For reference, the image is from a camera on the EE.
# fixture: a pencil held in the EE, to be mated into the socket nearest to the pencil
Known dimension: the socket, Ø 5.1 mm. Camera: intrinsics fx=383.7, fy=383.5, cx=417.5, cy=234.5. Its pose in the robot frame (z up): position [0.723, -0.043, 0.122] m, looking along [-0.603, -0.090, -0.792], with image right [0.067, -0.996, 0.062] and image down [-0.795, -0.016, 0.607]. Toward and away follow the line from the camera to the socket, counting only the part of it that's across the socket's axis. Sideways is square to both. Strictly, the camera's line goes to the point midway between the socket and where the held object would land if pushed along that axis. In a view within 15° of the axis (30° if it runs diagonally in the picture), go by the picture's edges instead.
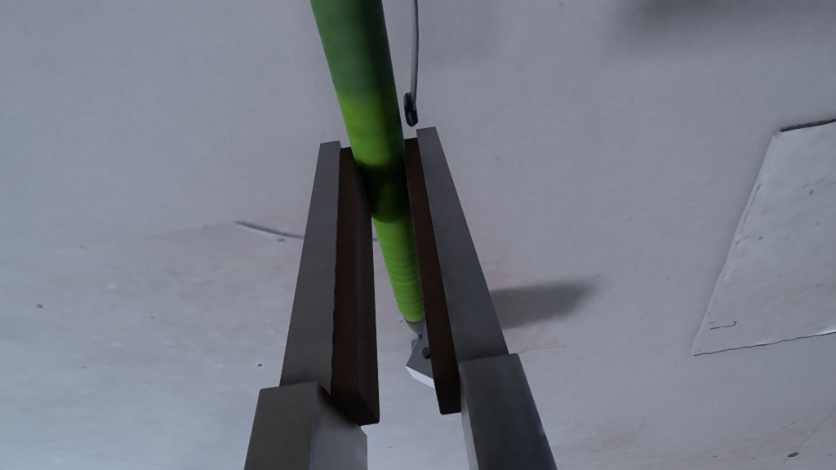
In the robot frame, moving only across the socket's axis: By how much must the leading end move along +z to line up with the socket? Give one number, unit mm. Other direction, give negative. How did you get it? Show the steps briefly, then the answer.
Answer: Move right ≈ 0.3 mm, along [0.32, -0.91, -0.27]
Move to the far side ≈ 2.5 mm, along [0.24, 0.35, -0.91]
z: 0.3 × -0.27 + 2.5 × -0.91 = -2.4 mm
Answer: -2.4
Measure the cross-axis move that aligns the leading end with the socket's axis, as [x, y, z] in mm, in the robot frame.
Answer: [0.7, 0.6, -2.3]
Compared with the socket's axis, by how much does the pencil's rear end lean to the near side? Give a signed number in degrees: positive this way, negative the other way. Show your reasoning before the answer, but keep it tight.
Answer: If it were straight, the pencil would be seen about 19° from end-on
It's seen about 24° from end-on
Its rear end leans 24 - 19 = 5° to the far side, so its leading end points to the near side
Answer: -5
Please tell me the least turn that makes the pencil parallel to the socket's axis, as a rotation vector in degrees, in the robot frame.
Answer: [0, -6, 3]
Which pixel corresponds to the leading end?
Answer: [421, 339]
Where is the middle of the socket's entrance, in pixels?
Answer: [427, 352]
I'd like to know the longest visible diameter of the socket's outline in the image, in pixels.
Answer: 12 px
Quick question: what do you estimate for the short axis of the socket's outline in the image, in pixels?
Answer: 12 px
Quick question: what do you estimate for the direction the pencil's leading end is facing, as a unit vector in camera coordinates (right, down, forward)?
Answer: [0.09, 0.62, 0.78]
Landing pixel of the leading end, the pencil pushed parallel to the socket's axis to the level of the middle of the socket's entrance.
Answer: [429, 358]
